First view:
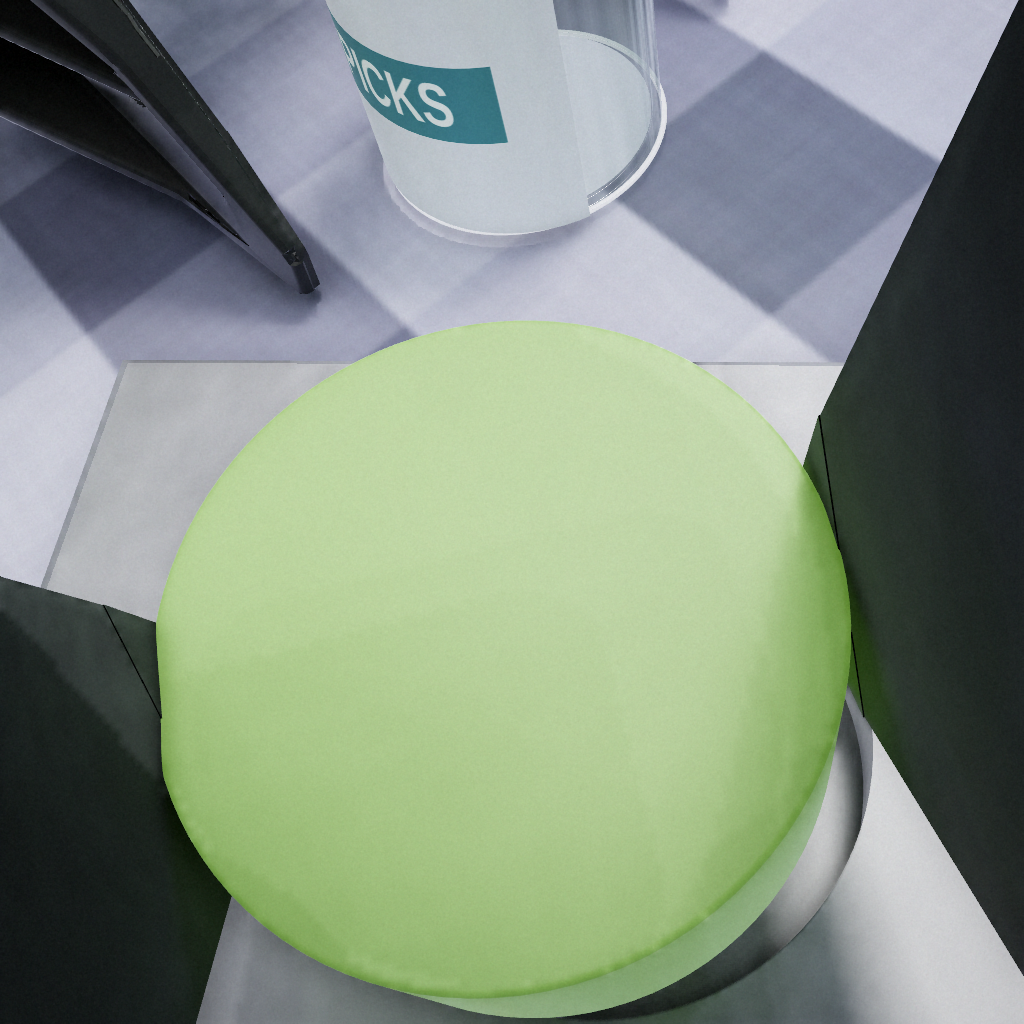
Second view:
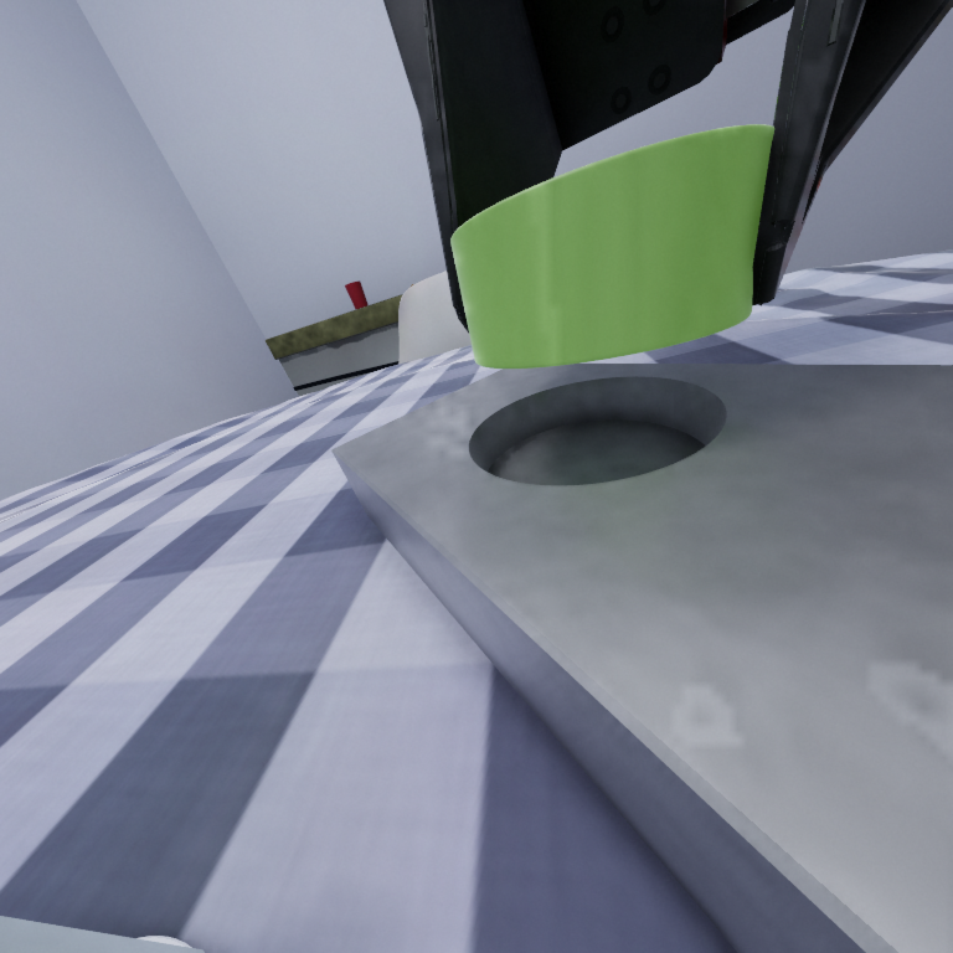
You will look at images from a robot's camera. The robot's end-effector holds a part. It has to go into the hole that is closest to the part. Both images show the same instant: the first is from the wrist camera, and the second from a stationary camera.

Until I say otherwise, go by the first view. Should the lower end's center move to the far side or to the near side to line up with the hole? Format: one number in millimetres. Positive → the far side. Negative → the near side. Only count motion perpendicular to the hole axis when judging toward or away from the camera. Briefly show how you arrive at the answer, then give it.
The first view: lower end at [535, 704], hole at [590, 727]
The second view: lower end at [593, 335], hole at [580, 418]
Let g be the gap along the axis, d the offset away from the first view's camera, and s the offset to the right in the first view
s ≈ -3.9 mm
In the first view it looks 3.5 mm out along the axis: 0.36 g + 0.93 d + 0.04 s = 3.5
In the second view it looks 16.2 mm out along the axis: 0.92 g - 0.39 d + 0.09 s = 16.2
Solving: g = 16.9 mm, d = -2.6 mm
Final answer: 2.6
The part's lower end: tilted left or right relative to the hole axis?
right
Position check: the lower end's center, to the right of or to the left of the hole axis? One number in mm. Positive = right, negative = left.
-3.9
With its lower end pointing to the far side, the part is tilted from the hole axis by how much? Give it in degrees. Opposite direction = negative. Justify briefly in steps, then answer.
Lower end at [535, 704]
20 mm back along its center line: [486, 622]
If it were straight, that would be at [489, 603]
The difference has a component of 16.0 px to the near side
At about 12.5 px/mm, that's 16.0 / 12.5 = 1.3 mm
Its rear end leans asin(1.3 / 20) = 4° that way, so its lower end points to the far side
Final answer: 4
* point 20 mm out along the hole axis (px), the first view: [561, 647]
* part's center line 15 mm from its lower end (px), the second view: [590, 248]
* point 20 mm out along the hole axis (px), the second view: [569, 326]
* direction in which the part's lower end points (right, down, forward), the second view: [0.21, 0.86, 0.46]
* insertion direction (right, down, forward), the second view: [0.26, 0.83, 0.49]
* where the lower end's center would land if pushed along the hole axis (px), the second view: [600, 412]
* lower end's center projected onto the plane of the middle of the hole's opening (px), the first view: [563, 766]
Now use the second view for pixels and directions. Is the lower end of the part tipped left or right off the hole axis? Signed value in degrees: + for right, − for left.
-3
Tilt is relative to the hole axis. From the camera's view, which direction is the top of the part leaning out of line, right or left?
Right
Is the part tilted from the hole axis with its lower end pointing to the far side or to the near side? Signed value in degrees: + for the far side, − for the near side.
-3
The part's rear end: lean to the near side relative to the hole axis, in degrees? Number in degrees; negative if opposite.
-3
